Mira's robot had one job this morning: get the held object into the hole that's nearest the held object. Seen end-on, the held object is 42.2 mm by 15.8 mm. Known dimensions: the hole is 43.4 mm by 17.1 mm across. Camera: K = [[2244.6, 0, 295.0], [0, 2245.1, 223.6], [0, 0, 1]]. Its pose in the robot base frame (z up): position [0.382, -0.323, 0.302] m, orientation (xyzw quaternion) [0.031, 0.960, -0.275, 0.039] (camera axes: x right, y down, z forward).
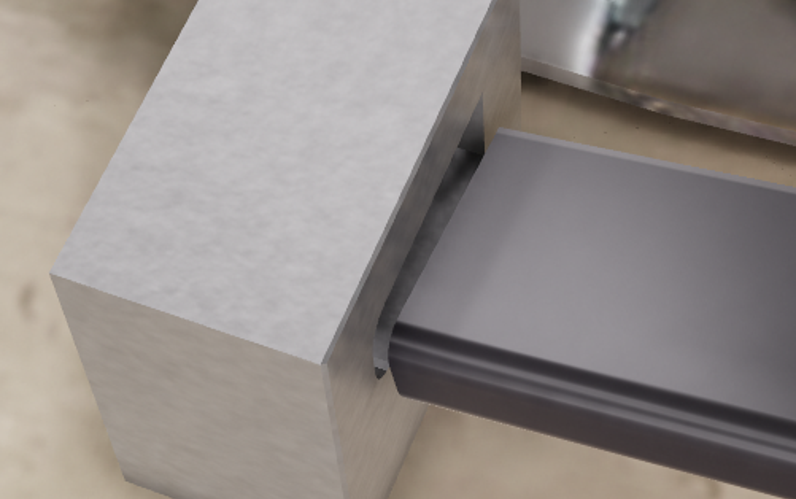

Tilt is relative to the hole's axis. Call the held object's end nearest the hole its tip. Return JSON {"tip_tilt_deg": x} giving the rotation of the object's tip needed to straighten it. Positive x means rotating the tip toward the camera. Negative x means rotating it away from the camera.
{"tip_tilt_deg": 10}
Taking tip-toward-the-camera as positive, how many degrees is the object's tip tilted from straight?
-10 degrees
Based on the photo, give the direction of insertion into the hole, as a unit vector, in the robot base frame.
[0.90, -0.43, 0.00]
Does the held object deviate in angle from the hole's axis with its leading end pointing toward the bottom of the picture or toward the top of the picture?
Down
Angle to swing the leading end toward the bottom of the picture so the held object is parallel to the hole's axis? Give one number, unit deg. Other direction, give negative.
-4
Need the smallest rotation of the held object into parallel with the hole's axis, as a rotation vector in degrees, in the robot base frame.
[-5, -10, 1]
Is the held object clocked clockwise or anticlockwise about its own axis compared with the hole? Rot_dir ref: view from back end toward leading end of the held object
Clockwise
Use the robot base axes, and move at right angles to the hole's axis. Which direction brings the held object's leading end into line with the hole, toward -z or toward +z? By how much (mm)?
5 mm +z
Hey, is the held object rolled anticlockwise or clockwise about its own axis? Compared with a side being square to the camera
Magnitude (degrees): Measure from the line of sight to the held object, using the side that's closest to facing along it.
34 degrees clockwise
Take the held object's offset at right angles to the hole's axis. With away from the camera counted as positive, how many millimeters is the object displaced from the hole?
4 mm
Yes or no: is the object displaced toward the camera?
No
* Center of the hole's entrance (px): [430, 240]
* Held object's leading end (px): [452, 267]
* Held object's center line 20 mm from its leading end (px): [578, 296]
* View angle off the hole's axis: 77 degrees
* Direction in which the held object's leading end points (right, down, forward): [-0.87, -0.20, 0.44]
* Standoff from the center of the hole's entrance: 3 mm
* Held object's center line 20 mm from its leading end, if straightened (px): [581, 308]
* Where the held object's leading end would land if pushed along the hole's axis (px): [431, 260]
